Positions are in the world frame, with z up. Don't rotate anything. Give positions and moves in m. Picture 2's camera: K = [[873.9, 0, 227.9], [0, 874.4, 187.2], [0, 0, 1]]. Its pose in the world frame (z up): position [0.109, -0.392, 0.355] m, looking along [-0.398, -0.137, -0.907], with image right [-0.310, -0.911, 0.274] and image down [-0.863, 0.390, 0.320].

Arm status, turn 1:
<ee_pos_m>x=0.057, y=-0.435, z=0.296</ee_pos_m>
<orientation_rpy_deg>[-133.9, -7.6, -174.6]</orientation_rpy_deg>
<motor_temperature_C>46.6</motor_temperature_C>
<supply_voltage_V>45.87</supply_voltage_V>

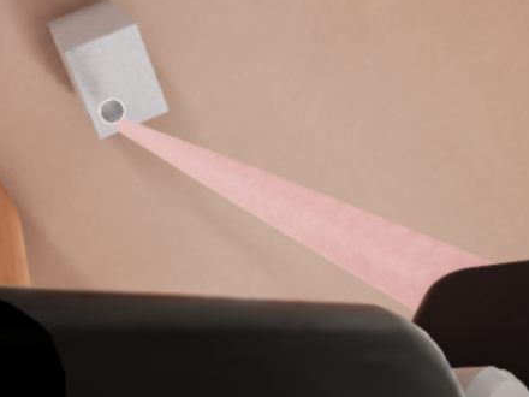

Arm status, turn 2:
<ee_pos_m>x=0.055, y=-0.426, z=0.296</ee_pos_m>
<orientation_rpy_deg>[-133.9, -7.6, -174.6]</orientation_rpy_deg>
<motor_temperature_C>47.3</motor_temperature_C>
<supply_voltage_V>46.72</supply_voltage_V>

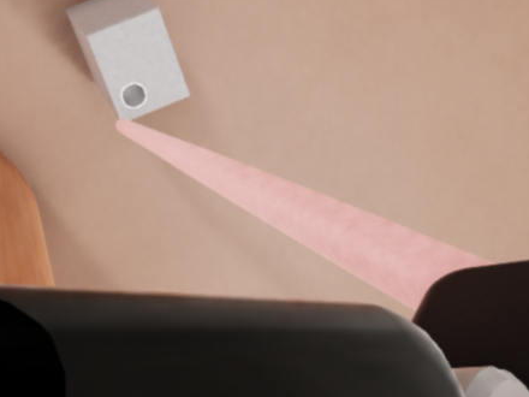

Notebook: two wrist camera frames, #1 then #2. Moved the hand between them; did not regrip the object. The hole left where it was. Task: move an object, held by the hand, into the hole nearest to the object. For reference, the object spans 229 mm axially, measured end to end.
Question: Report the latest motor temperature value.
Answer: 47.3 C
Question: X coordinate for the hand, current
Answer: 0.055 m
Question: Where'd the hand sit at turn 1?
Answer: x=0.057, y=-0.435, z=0.296
